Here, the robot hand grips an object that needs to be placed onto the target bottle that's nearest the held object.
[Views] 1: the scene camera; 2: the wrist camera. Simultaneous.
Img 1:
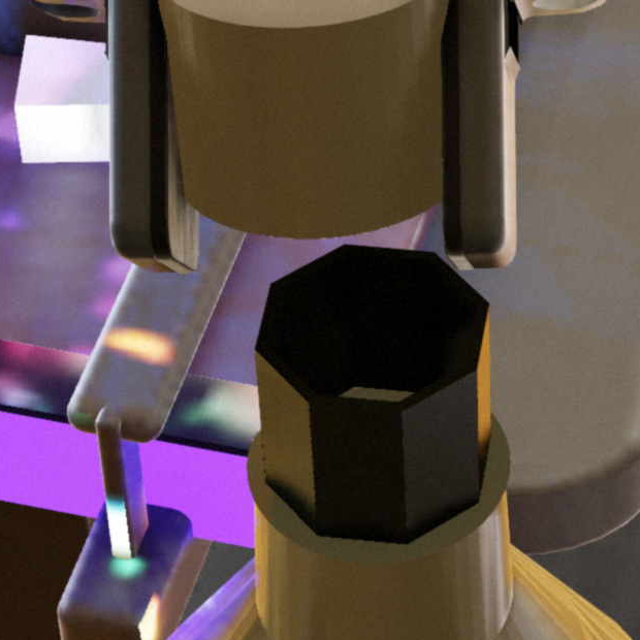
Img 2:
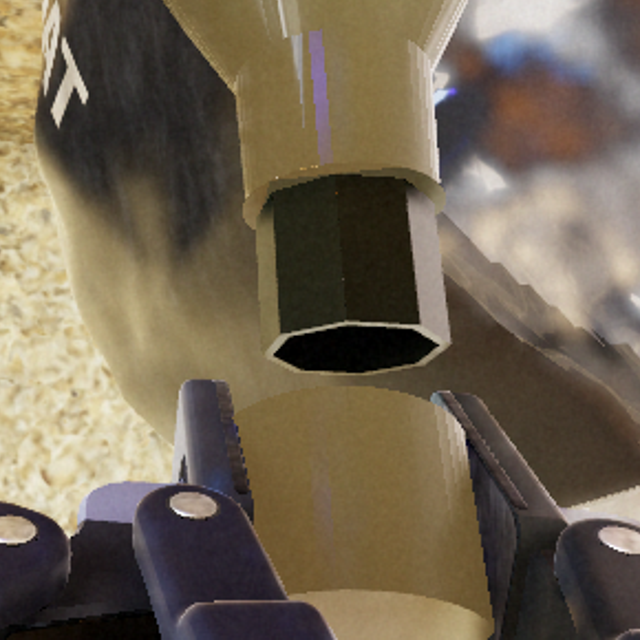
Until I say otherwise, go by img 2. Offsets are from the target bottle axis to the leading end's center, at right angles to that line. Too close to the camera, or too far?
Too close.
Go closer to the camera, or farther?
Farther.
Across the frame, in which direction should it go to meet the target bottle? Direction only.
right
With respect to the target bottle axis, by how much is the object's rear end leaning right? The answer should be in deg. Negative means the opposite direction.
0
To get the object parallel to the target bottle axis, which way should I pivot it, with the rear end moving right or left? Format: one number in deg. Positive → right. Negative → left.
0
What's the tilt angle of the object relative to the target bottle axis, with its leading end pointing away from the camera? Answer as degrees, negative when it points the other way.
14
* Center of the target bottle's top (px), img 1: (373, 326)
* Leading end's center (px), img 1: (323, 167)
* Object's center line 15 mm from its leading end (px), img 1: (312, 45)
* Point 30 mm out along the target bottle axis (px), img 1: (364, 128)
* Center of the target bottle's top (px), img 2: (354, 350)
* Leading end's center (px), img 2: (338, 443)
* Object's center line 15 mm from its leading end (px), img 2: (346, 553)
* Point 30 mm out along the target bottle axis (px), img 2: (373, 566)
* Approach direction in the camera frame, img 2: [0.03, -0.91, 0.42]
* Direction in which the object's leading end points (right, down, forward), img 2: [0.08, -0.78, 0.63]
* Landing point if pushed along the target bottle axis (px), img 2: (329, 330)
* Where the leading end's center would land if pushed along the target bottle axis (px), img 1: (329, 268)
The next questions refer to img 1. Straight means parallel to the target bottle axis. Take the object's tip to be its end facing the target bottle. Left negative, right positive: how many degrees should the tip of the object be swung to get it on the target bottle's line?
-2°
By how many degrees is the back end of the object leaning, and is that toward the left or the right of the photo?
2°, toward the left.
